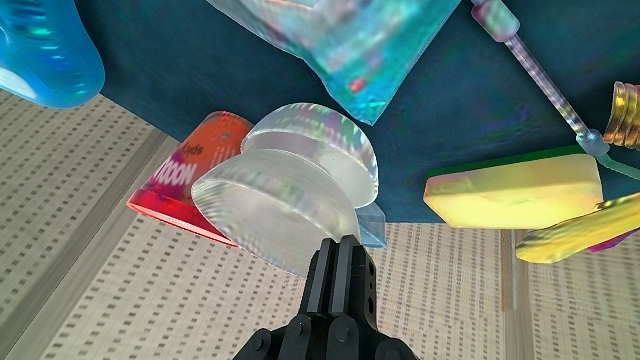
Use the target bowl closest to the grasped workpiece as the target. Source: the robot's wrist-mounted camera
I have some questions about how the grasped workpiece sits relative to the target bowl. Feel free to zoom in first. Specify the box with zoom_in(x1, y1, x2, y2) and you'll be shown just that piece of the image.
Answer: zoom_in(170, 30, 470, 330)
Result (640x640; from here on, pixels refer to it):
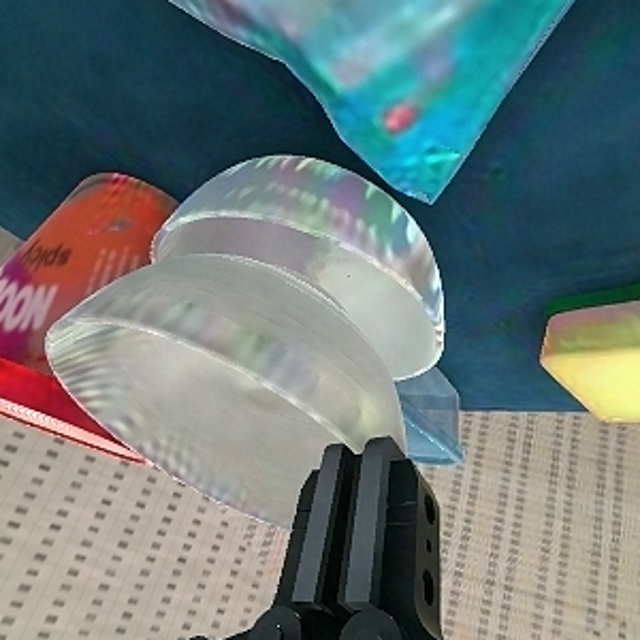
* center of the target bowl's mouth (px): (292, 315)
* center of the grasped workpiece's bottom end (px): (290, 320)
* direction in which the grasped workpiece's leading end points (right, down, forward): [0.40, -0.71, 0.58]
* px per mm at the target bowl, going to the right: 2.5
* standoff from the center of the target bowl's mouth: 7.3 mm
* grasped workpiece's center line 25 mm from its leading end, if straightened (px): (267, 381)
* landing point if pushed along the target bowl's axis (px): (296, 304)
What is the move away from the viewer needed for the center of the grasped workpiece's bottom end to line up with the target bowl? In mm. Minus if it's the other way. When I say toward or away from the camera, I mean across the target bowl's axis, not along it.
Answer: +10.9
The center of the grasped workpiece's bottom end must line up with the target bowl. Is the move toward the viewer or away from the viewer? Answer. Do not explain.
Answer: away
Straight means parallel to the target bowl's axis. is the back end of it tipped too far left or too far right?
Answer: left
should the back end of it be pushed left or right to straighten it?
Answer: right
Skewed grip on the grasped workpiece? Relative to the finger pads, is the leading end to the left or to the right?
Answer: right
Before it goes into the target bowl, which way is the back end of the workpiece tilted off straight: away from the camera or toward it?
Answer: The back end is tilted 11° toward the camera.
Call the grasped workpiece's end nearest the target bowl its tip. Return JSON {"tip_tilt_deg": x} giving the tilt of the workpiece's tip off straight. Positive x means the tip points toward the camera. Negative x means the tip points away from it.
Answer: {"tip_tilt_deg": -11}
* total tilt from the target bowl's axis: 14°
